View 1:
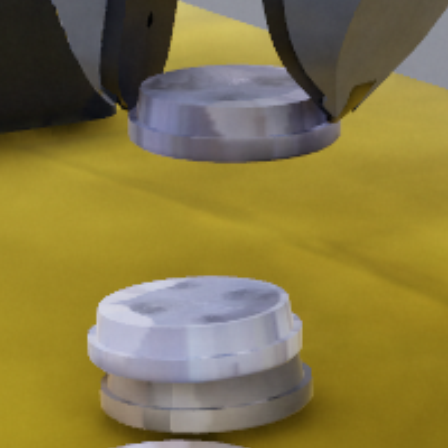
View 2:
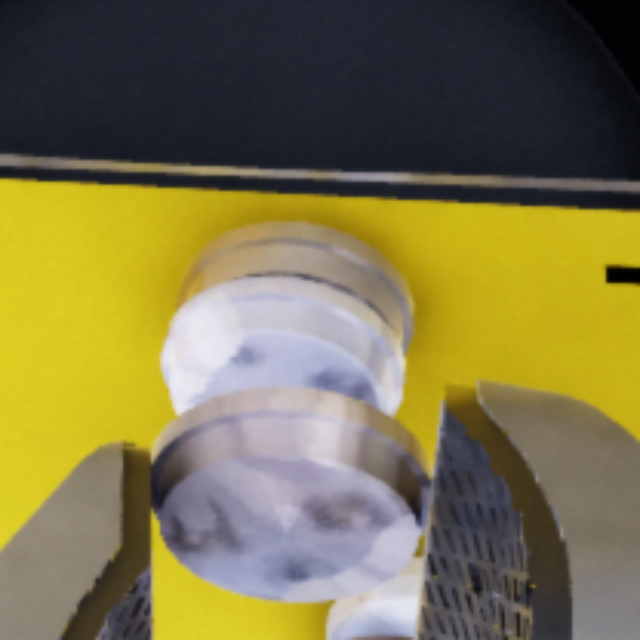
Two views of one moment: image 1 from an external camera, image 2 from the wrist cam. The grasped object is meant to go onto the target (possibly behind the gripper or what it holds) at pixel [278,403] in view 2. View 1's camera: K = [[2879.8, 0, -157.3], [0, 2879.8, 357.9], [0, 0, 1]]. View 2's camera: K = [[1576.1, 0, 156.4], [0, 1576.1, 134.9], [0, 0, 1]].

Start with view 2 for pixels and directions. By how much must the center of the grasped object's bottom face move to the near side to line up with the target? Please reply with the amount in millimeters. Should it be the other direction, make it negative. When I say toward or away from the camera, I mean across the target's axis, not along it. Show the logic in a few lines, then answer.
View 2: leading end at (290, 471), target at (278, 403)
View 1: leading end at (234, 137), target at (192, 300)
Let g be the gap along the axis, d the offset away from view 2's camera, and s the offset to the right in view 2
s ≈ 1.9 mm
In view 2 it looks 6.0 mm out along the axis: 0.78 g + 0.63 d = 6.0
In view 1 it looks 19.8 mm out along the axis: 0.96 g - 0.25 d - 0.09 s = 19.8
Solving: g = 17.6 mm, d = -12.3 mm
Answer: -12.3

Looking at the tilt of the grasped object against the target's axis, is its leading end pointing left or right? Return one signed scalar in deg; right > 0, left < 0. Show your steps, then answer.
Leading end at (290, 471)
10 mm back along its center line: (286, 566)
If it were straight, that would be at (280, 565)
The difference has a component of 6.3 px right
At about 11.55 px/mm, that's 6.3 / 11.55 = 0.5 mm
Its tail end leans asin(0.5 / 10) = 3° that way, so its leading end points left
Answer: -3
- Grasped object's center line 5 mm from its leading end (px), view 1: (234, 97)
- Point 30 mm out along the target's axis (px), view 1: (180, 57)
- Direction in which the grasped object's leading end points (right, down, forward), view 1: [0.04, 0.95, 0.32]
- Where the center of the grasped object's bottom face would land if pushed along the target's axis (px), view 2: (305, 328)
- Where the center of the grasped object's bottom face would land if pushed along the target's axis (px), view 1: (240, 274)

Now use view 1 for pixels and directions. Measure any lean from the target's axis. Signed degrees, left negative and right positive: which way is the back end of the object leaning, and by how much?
+3°

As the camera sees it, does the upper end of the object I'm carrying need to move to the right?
No
